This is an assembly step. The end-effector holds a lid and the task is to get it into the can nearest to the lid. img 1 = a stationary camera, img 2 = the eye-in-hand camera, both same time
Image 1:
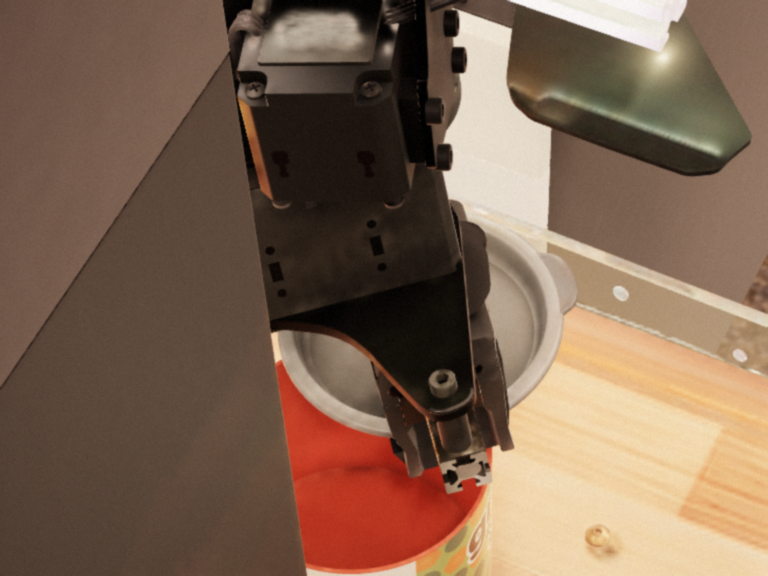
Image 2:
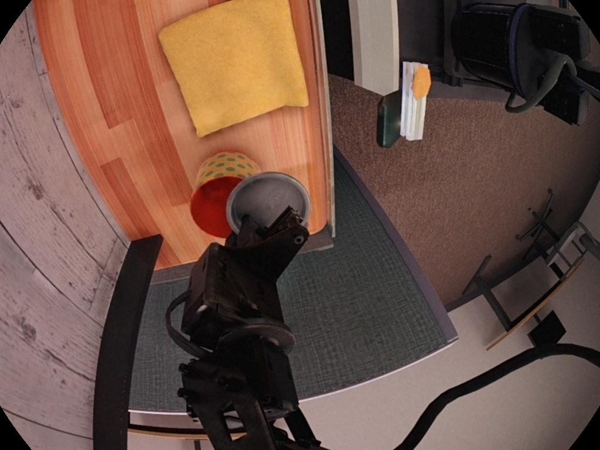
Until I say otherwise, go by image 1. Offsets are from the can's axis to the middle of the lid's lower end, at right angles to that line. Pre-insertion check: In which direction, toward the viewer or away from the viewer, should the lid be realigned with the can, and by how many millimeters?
Toward the viewer, 28.1 mm

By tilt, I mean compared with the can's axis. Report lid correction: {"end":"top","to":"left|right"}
{"end":"top","to":"right"}

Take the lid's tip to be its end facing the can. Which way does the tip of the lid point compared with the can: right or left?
Right

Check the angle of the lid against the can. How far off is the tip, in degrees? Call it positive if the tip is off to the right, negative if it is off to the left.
+4°

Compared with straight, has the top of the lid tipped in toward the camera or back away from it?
It has tipped 2 degrees back away from the camera.

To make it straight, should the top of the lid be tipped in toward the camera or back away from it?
It should be tipped 2 degrees in toward the camera.

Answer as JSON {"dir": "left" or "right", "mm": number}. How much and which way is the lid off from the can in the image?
{"dir": "right", "mm": 16.7}

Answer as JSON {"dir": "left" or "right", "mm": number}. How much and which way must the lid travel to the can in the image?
{"dir": "left", "mm": 16.7}

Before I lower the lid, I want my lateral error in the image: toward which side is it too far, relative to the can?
The right.
